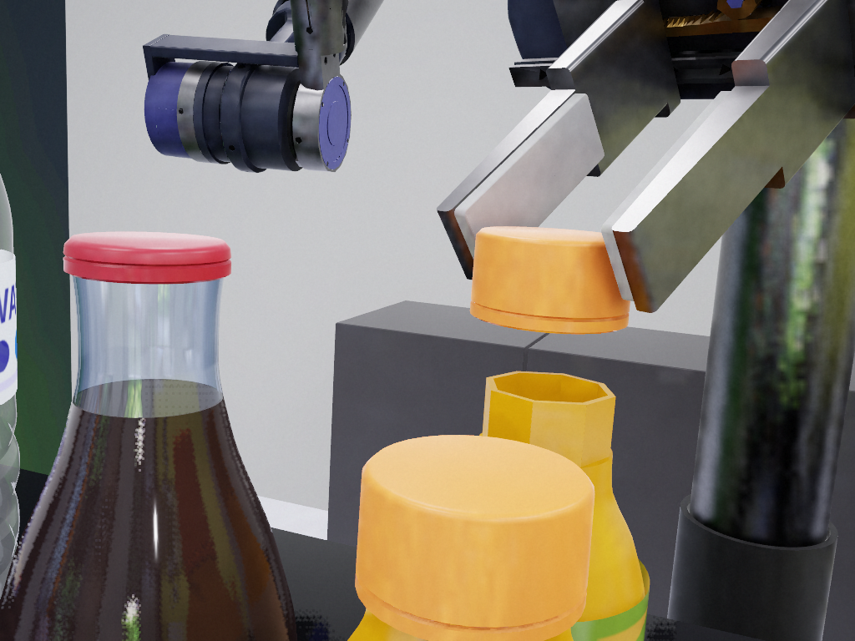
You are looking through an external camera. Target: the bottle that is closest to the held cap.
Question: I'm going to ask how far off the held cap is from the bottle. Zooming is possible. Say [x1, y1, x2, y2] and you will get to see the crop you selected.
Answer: [400, 200, 660, 460]
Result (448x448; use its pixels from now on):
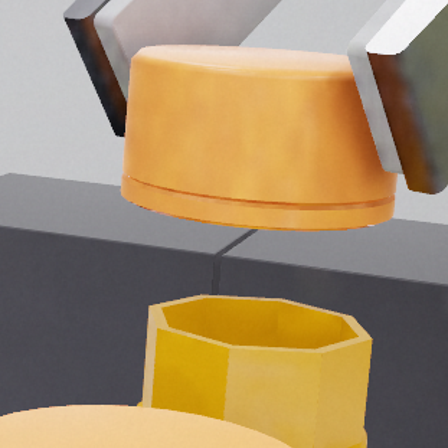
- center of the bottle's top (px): [257, 321]
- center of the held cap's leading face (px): [255, 205]
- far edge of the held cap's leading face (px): [257, 184]
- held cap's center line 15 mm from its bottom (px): [265, 80]
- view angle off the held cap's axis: 80°
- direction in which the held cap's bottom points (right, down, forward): [-0.06, 0.98, 0.18]
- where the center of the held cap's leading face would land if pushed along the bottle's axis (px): [246, 315]
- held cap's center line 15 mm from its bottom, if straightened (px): [265, 80]
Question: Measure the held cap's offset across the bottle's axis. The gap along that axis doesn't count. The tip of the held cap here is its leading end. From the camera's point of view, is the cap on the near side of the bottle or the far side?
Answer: The far side.
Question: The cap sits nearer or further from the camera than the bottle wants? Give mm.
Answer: Further, 2.8 mm.
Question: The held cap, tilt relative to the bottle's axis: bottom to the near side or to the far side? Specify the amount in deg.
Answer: 0°
